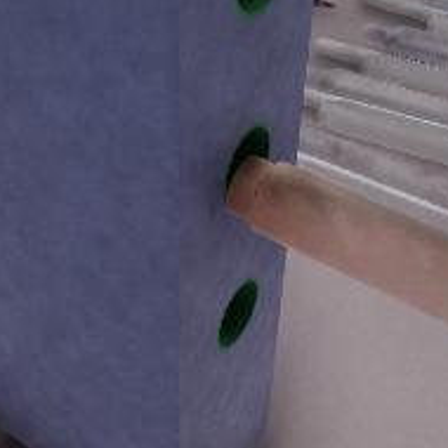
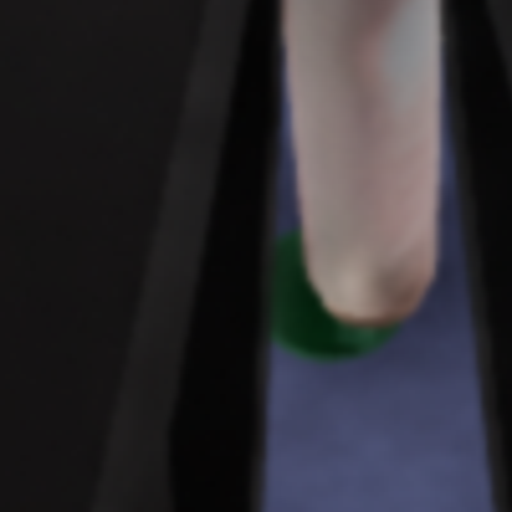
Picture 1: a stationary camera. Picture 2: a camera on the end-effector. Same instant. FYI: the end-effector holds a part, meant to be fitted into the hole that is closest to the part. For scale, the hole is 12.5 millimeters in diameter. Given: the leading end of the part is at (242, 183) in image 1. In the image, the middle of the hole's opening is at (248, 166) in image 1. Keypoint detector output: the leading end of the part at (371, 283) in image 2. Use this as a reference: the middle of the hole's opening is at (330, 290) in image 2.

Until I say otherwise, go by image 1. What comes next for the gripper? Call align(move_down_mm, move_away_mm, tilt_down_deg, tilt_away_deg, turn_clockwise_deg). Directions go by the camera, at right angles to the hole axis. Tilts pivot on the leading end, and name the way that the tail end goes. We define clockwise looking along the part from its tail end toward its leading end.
align(-2.7, 2.4, -3, -3, 0)
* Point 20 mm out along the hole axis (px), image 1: (373, 214)
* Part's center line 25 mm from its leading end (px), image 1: (403, 258)
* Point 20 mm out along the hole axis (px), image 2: (321, 201)
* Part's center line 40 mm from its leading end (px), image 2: (363, 43)
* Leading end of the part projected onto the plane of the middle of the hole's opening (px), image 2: (372, 288)
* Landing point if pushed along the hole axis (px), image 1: (235, 181)
